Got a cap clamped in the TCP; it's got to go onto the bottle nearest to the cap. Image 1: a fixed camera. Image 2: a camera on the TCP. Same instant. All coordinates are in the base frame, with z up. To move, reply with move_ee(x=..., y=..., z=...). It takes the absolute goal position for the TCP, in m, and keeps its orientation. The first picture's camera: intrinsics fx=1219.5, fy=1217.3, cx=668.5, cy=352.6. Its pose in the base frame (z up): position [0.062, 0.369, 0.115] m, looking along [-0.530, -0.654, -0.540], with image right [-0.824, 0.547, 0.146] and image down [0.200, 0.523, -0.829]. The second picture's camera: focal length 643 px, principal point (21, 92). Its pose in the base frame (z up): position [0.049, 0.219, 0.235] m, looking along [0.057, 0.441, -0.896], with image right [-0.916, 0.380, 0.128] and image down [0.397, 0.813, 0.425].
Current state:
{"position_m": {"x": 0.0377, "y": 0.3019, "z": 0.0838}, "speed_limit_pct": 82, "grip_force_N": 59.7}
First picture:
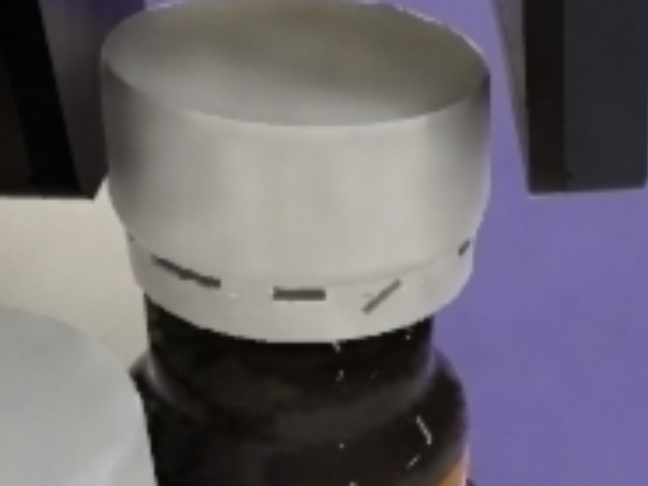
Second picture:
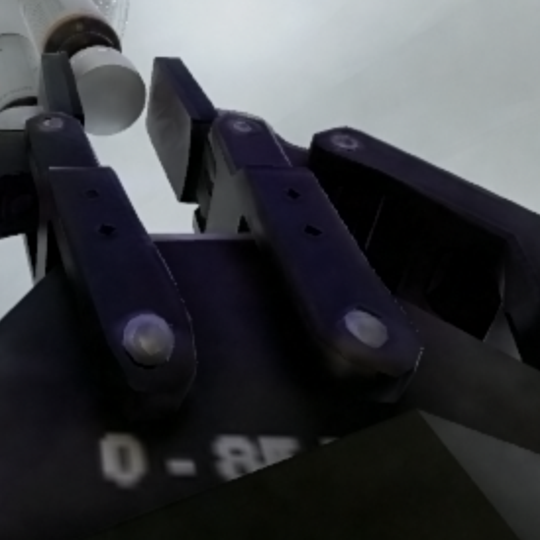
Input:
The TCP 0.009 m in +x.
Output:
move_ee(x=0.0467, y=0.3019, z=0.0838)
